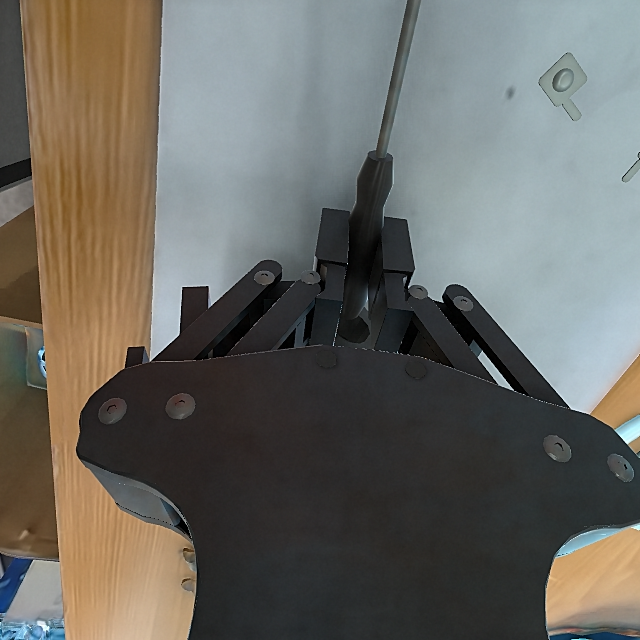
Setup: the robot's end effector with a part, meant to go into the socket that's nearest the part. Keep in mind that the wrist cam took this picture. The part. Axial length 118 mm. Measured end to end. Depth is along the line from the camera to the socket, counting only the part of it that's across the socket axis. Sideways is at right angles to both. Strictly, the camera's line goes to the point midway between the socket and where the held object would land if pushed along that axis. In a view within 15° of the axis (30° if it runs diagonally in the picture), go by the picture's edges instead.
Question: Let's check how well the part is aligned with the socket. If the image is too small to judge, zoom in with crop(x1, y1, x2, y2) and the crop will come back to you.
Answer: crop(290, 170, 490, 370)
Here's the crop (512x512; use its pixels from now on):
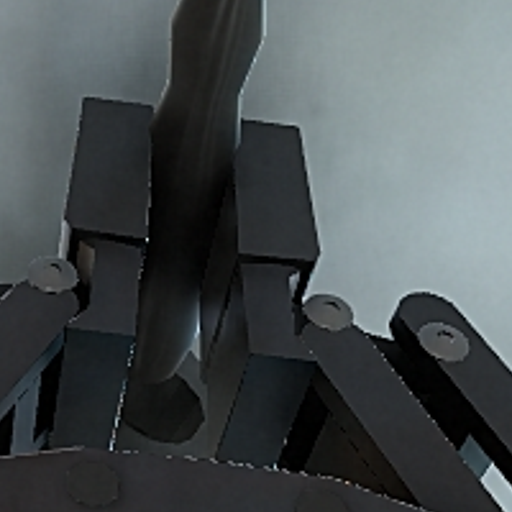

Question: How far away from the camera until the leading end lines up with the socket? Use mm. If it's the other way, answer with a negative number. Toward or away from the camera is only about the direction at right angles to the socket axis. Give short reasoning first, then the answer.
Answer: Leading end at [143, 365], socket at [156, 401]
Gap along the axis ≈ 0.7 mm
Pushed straight in, it lands at [141, 369]
Its miss has a component of 18.4 px away from the camera
Scale that way ≈ 5.46 px/mm
Offset = 18.4 / 5.46 = 3.4 mm
So: -3.4

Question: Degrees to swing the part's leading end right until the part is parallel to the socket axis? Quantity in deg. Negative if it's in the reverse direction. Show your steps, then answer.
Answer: Leading end at [143, 365]
30 mm back along its center line: [189, 155]
If it were straight, that would be at [261, 176]
The difference has a component of 70.9 px left
At about 9.79 px/mm, that's 70.9 / 9.79 = 7.2 mm
Its back end leans asin(7.2 / 30) = 14° that way, so its leading end points right
So: -14
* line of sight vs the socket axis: 48°
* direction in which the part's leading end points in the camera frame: [-0.11, 0.70, 0.71]
